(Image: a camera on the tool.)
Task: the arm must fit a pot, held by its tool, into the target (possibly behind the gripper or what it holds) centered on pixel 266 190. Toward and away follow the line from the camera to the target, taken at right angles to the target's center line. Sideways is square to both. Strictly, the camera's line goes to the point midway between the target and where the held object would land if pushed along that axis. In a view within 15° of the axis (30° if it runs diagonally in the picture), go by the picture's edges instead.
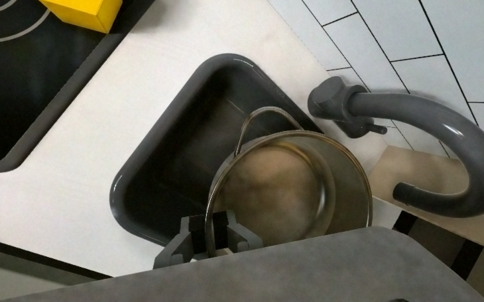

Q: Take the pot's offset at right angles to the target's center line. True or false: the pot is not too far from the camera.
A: True
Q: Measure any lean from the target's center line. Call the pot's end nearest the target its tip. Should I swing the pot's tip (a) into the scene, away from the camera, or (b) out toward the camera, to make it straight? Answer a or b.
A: b
